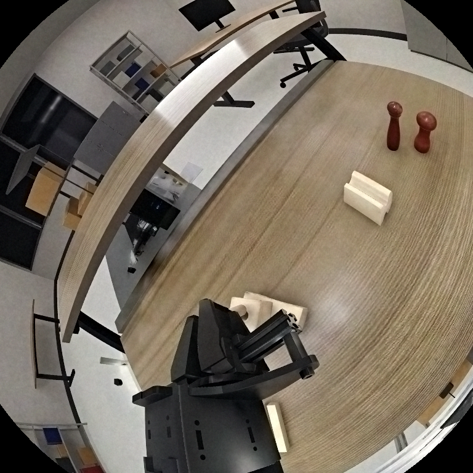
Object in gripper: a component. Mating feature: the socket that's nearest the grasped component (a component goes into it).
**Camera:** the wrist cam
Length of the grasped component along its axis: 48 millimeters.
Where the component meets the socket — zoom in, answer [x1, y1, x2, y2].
[180, 260, 280, 360]
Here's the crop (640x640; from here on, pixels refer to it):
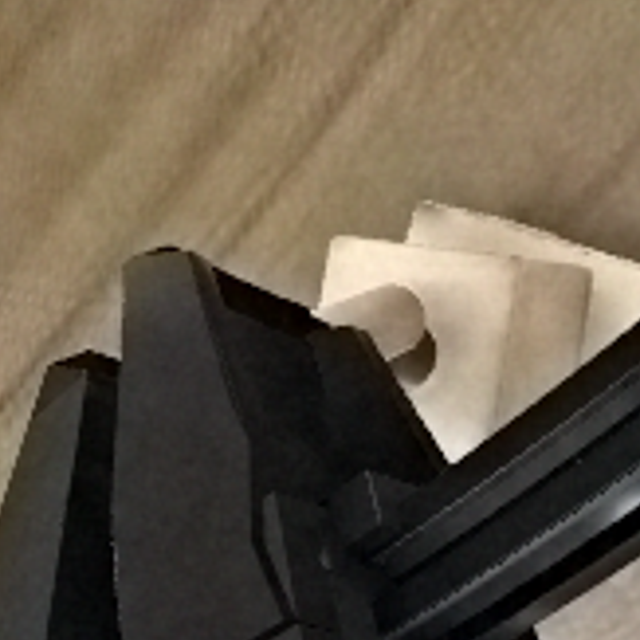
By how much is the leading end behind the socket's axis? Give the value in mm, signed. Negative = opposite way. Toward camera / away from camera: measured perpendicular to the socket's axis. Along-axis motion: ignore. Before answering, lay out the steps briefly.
Leading end at (394, 317), socket at (403, 353)
Gap along the axis ≈ 5.6 mm
Pushed straight in, it lands at (415, 318)
Its miss has a component of 10.2 px toward the viewer
Scale that way ≈ 6.57 px/mm
Offset = 10.2 / 6.57 = 1.6 mm
Answer: -1.6
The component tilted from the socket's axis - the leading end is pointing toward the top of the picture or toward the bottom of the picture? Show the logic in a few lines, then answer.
Leading end at (394, 317)
10 mm back along its center line: (360, 332)
If it were straight, that would be at (355, 315)
The difference has a component of 17.5 px toward the bottom of the picture
At about 7.94 px/mm, that's 17.5 / 7.94 = 2.2 mm
Its tail end leans asin(2.2 / 10) = 13° that way, so its leading end points toward the top of the picture
Answer: up
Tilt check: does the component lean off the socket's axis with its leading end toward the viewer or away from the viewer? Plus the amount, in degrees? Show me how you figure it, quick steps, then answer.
Leading end at (394, 317)
10 mm back along its center line: (360, 332)
If it were straight, that would be at (355, 315)
The difference has a component of 4.6 px toward the viewer
At about 6.98 px/mm, that's 4.6 / 6.98 = 0.7 mm
Its tail end leans asin(0.7 / 10) = 4° that way, so its leading end points away from the viewer
Answer: 4° away
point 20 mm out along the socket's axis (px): (323, 352)
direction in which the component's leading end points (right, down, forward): [0.45, 0.14, 0.88]
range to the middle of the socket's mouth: 17.5 cm
